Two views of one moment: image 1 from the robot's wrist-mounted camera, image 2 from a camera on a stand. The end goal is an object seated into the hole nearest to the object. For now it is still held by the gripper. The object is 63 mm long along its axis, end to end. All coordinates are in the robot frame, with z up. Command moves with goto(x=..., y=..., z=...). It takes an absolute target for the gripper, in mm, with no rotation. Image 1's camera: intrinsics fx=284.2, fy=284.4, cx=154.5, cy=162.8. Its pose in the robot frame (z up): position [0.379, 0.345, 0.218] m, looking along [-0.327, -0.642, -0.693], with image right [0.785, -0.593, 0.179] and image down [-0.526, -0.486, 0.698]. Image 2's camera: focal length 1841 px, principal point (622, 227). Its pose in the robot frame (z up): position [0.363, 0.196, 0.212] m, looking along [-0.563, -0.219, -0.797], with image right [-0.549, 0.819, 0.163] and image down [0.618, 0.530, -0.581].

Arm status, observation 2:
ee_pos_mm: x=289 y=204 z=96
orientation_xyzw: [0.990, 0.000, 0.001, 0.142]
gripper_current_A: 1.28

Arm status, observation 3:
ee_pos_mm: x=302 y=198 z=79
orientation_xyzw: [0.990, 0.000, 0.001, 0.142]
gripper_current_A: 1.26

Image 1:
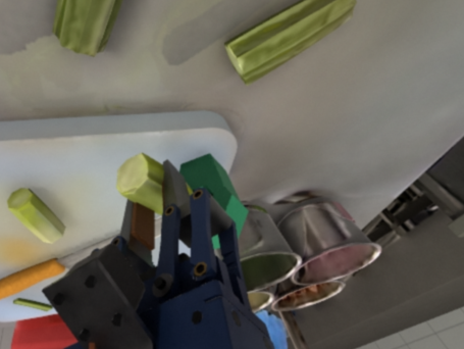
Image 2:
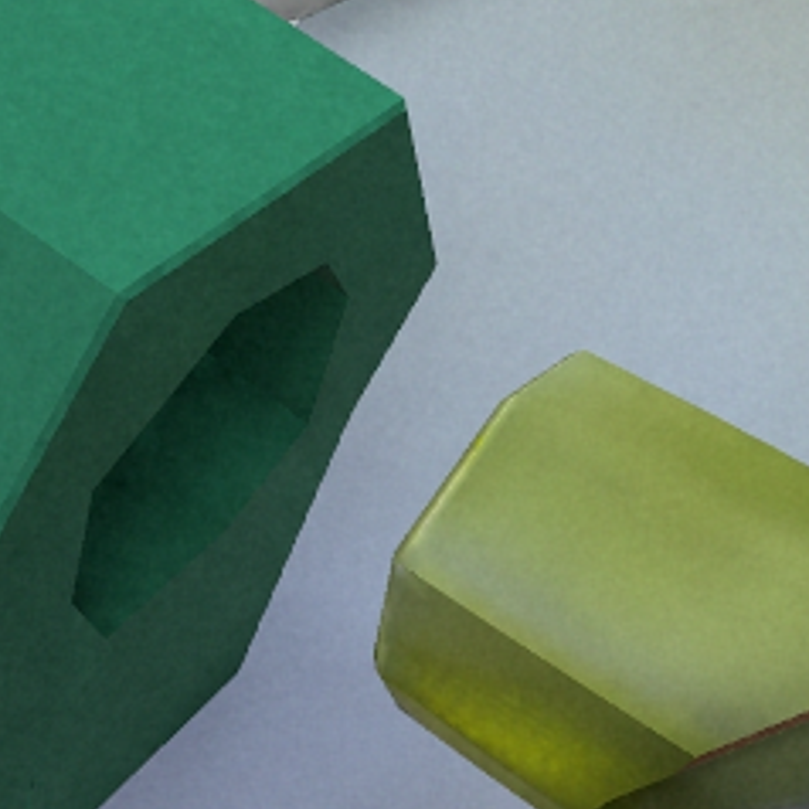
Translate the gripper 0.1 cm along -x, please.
goto(x=301, y=198, z=79)
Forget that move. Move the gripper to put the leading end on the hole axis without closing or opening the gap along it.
goto(x=309, y=198, z=75)
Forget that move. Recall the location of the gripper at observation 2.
x=289 y=204 z=96
